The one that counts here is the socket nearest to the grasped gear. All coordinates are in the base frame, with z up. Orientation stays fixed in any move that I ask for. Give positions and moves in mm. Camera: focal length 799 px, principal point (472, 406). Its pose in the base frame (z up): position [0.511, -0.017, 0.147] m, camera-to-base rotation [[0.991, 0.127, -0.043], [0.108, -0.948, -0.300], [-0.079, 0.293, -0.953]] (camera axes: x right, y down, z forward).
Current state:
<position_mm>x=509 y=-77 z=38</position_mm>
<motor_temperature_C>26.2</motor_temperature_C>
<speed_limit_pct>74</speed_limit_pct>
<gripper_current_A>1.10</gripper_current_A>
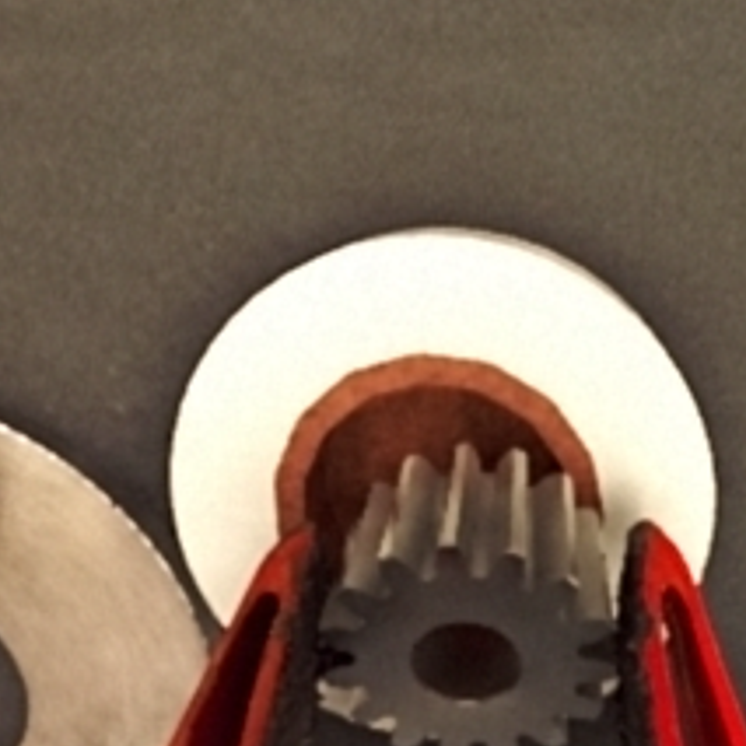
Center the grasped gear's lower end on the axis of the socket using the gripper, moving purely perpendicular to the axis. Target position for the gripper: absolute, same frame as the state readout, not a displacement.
x=501 y=-76 z=38
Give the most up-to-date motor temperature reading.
26.2 C
